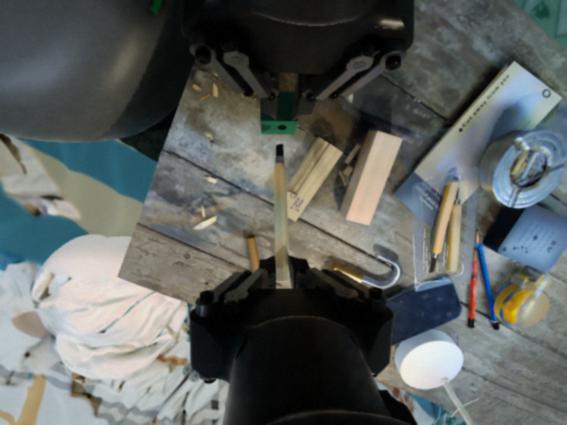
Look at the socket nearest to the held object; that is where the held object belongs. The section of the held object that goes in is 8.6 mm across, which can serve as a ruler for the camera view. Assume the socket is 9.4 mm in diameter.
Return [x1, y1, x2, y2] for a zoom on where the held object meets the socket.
[220, 90, 320, 190]
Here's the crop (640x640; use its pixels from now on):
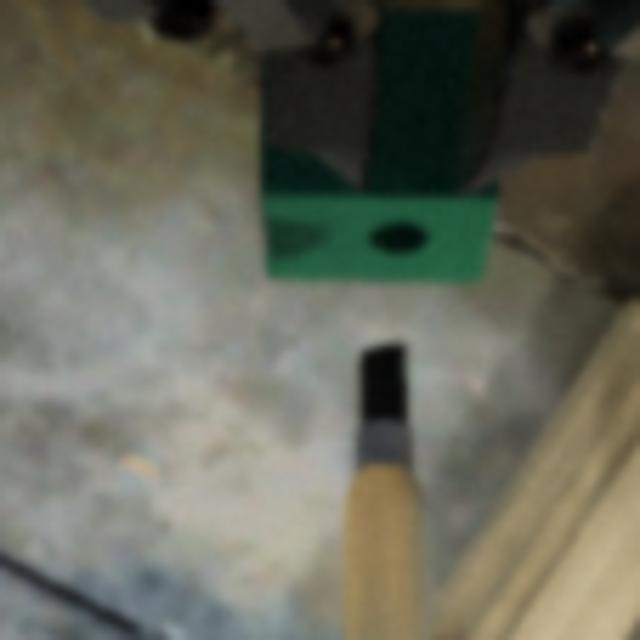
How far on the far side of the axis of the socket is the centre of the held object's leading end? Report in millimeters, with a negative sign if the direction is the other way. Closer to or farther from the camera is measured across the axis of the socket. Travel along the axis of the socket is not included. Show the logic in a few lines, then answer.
Leading end at x=383, y=344, socket at x=398, y=238
Gap along the axis ≈ 18.4 mm
Pushed straight in, it lands at x=381, y=230
Its miss has a component of 8.1 px towards the camera
Scale that way ≈ 3.36 px/mm
Offset = 8.1 / 3.36 = 2.4 mm
=> -2.4
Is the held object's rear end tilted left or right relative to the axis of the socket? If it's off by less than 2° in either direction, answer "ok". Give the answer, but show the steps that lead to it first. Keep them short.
Leading end at x=383, y=344
30 mm back along its center line: x=387, y=536
If it were straight, that would be at x=385, y=536
The difference has a component of 1.3 px right
At about 6.87 px/mm, that's 1.3 / 6.87 = 0.2 mm
Its rear end leans asin(0.2 / 30) = 0° that way
=> ok
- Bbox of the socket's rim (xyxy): [368, 222, 429, 253]
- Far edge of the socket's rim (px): x=398, y=253
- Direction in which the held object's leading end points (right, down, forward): [-0.02, -0.98, 0.19]
